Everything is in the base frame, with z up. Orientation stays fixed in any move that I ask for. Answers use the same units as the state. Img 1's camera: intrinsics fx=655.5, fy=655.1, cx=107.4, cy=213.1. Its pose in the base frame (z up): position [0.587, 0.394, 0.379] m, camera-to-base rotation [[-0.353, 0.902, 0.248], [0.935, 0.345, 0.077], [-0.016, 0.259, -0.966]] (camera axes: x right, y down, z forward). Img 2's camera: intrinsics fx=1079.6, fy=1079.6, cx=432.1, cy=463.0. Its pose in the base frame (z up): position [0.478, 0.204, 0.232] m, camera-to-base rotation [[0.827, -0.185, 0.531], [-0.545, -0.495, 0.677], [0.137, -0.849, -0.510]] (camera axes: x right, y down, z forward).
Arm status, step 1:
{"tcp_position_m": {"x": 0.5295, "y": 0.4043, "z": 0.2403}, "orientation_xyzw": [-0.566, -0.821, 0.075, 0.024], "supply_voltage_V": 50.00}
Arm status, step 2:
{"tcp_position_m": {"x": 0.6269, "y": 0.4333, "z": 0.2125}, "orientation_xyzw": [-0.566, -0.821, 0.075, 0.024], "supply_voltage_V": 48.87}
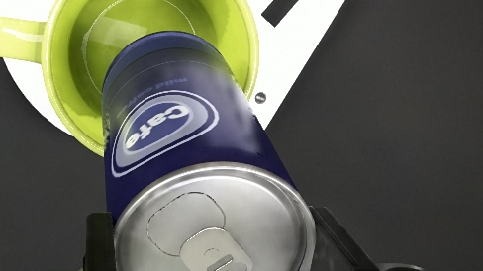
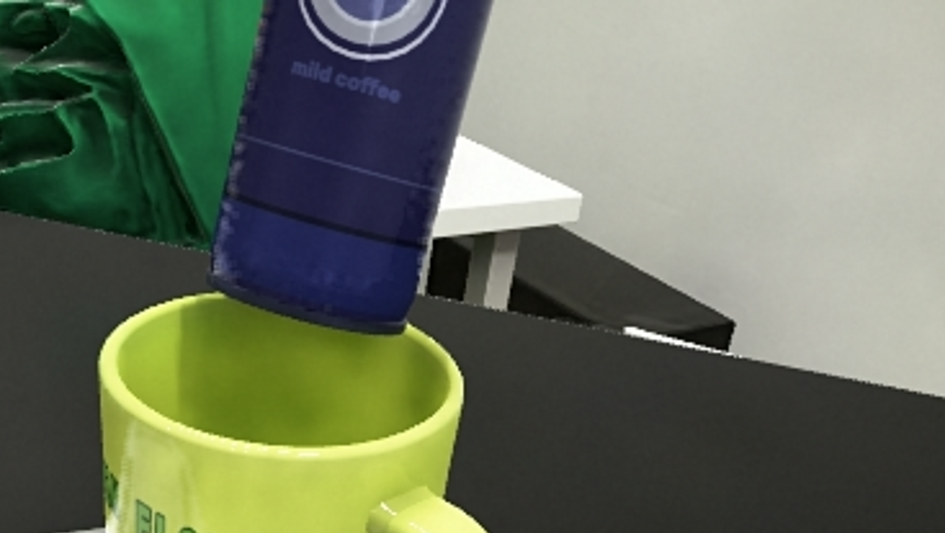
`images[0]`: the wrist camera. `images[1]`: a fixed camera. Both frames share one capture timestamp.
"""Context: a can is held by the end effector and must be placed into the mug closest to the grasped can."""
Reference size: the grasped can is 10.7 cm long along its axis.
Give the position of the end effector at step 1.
{"x": 0.5295, "y": 0.4043, "z": 0.2403}
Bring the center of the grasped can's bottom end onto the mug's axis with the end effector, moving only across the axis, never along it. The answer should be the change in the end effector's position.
{"x": -0.0098, "y": -0.0103, "z": 0.0000}
